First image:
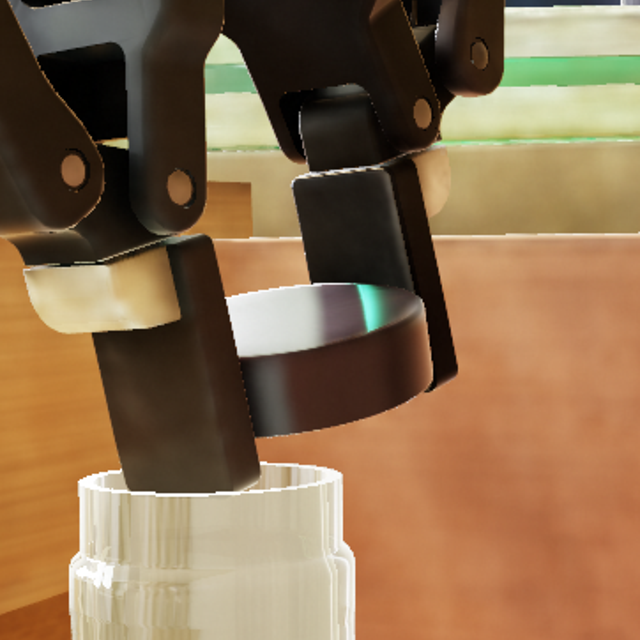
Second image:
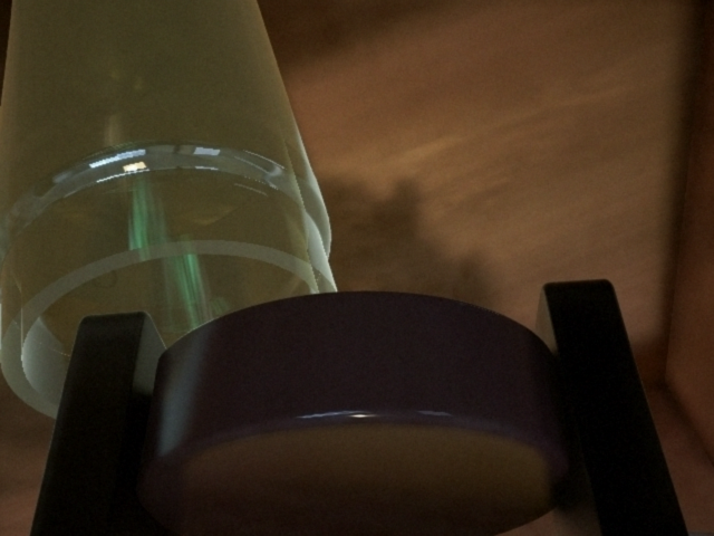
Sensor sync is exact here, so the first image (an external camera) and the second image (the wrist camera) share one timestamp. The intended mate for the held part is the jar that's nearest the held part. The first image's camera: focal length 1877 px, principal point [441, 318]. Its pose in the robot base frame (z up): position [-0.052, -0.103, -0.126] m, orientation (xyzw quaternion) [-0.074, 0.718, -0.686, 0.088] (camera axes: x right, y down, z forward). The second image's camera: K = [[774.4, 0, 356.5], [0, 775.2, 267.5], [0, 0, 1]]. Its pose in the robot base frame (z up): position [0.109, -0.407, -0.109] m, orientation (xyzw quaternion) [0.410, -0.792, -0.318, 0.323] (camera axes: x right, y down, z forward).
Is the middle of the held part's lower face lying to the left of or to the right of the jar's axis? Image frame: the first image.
Right

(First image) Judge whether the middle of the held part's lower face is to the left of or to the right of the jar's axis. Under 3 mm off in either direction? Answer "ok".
Right

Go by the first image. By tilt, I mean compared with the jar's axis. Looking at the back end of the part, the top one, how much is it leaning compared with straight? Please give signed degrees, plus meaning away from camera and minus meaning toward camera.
-11°
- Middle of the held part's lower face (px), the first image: [292, 393]
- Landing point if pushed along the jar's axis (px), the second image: [331, 315]
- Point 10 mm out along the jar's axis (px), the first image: [209, 408]
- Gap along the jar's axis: 10.9 mm
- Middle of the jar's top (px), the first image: [211, 476]
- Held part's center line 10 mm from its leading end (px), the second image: [357, 484]
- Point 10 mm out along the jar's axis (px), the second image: [193, 428]
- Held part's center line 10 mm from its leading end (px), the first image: [283, 331]

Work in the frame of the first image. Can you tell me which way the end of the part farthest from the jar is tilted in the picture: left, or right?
Left

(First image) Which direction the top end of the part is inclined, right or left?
It is inclined to the left.

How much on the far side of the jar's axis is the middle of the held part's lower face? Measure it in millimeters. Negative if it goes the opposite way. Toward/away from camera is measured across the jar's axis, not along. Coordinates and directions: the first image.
+12.6

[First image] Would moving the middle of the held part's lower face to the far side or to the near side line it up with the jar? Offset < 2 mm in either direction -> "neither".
Near side
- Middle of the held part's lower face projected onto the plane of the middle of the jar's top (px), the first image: [294, 463]
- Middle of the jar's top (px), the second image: [182, 351]
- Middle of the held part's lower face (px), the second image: [353, 395]

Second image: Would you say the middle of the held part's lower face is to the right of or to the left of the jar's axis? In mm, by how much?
Right, 17.8 mm

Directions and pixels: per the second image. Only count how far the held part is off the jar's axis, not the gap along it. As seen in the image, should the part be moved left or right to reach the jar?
Left
